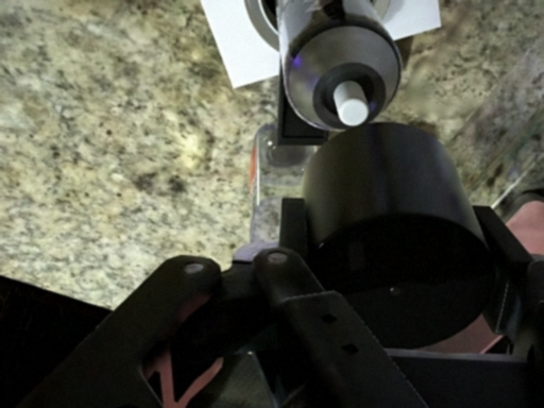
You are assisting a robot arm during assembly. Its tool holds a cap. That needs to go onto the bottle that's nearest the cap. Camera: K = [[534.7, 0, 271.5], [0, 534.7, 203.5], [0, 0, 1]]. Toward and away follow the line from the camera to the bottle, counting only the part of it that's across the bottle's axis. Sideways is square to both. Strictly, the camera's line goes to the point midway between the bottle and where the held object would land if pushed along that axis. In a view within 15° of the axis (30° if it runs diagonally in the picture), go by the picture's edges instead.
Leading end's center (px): (377, 190)
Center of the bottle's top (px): (354, 113)
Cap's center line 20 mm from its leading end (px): (384, 228)
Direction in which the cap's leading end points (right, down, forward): [0.06, -0.59, 0.80]
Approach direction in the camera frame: [-0.03, -0.60, 0.80]
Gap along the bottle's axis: 40.9 mm
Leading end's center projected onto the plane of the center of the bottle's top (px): (358, 130)

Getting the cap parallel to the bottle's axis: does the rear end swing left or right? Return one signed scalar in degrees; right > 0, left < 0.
4.3

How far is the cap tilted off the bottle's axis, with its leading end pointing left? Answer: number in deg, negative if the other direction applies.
-4.3

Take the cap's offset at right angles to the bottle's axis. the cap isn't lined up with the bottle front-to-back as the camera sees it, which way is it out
back, away from the camera

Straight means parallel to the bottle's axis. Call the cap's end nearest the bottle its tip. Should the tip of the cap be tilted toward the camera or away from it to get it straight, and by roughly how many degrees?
Toward the camera, 2.2°
